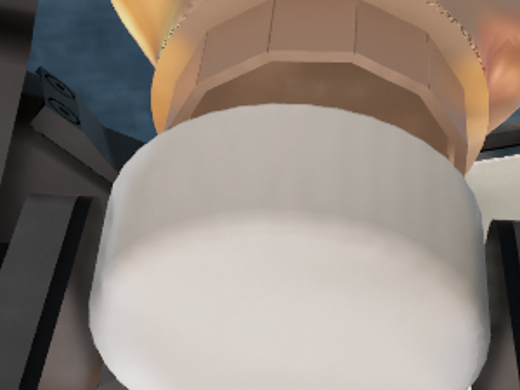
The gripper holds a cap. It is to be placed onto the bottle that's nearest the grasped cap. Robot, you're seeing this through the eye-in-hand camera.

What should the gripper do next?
Tilt the cap's rear end 7° toward the camera, pivoting on its leading end. Move the cap 2 mm right. Then slide it straight on.

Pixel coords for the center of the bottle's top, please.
(314, 172)

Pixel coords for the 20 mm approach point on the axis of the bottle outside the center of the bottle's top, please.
(304, 303)

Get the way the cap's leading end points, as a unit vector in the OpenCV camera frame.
[0.08, -0.74, 0.67]

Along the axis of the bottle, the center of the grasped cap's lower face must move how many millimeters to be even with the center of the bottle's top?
10 mm

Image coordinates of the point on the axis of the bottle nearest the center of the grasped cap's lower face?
(309, 232)

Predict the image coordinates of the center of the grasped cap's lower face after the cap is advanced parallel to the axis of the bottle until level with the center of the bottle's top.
(300, 173)

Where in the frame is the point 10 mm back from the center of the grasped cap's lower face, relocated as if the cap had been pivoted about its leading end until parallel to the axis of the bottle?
(289, 301)

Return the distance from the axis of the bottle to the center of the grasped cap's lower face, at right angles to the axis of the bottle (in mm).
2
